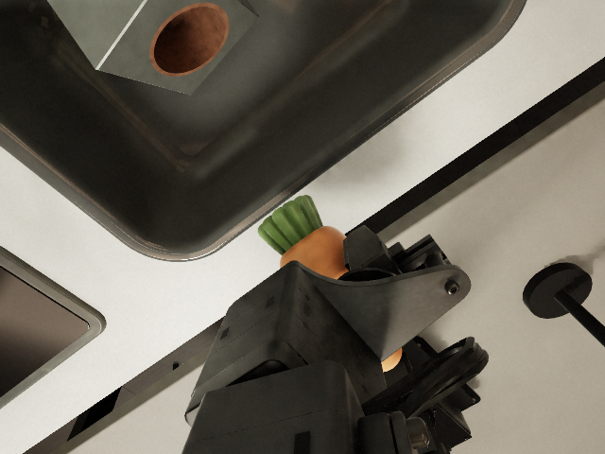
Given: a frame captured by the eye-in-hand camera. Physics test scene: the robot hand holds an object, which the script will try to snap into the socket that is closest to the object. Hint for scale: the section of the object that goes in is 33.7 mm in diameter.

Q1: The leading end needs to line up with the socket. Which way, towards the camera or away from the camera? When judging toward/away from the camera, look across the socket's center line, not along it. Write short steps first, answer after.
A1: Leading end at (278, 207), socket at (191, 42)
Gap along the axis ≈ 81.0 mm
Pushed straight in, it lands at (186, 80)
Its miss has a component of 27.5 px away from the camera
Scale that way ≈ 1.3 px/mm
Offset = 27.5 / 1.3 = 21.2 mm
=> towards
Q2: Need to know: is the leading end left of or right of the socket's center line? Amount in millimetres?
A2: left, 12.5 mm
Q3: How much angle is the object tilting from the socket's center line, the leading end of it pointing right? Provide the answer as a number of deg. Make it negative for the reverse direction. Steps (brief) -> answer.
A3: Leading end at (278, 207)
50 mm back along its center line: (339, 292)
If it were straight, that would be at (339, 291)
The difference has a component of 0.8 px left
At about 2.1 px/mm, that's 0.8 / 2.1 = 0.4 mm
Its back end leans asin(0.4 / 50) = 0° that way
=> 0
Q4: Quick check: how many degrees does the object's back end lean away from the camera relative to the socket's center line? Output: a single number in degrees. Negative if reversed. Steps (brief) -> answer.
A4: If it were straight, the object would be seen about 80° from end-on
It's seen about 80° from end-on
Its back end leans 80 - 80 = 0°
=> 0
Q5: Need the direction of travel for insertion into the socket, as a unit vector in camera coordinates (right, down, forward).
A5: [-0.59, -0.80, 0.10]
